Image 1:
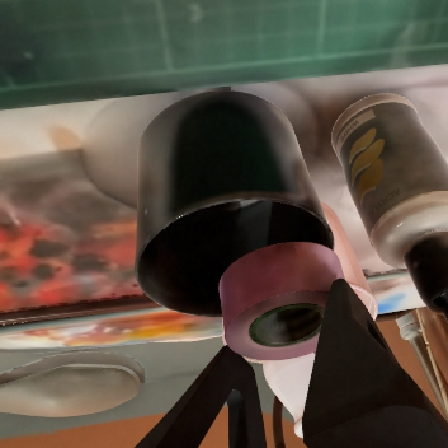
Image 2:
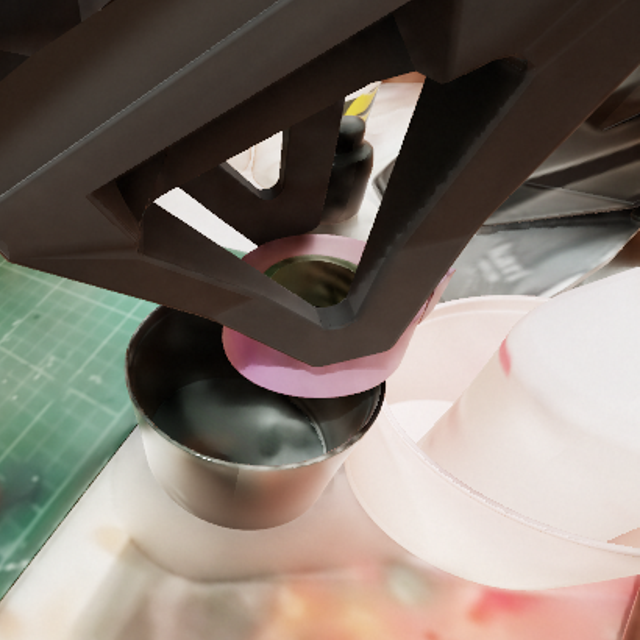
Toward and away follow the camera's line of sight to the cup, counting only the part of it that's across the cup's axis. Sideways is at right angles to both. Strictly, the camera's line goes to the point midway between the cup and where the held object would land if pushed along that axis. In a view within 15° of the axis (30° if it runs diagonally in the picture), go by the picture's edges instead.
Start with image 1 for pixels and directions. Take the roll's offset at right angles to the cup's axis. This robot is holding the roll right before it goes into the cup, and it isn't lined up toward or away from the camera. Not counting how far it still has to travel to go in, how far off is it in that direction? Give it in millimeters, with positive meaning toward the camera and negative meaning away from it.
-11.8 mm

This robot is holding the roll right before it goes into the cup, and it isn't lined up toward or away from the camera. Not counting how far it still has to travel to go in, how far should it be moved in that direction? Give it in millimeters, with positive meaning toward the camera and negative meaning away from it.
+11.8 mm

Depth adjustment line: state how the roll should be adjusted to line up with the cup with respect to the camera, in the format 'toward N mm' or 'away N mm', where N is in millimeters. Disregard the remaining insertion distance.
toward 11.8 mm

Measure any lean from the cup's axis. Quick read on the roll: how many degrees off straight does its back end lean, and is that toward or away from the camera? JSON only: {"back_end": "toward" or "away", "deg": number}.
{"back_end": "toward", "deg": 1.9}

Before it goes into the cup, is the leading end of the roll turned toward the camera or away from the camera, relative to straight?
away

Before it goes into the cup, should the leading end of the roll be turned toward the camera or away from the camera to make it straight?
toward

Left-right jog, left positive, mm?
13.1 mm
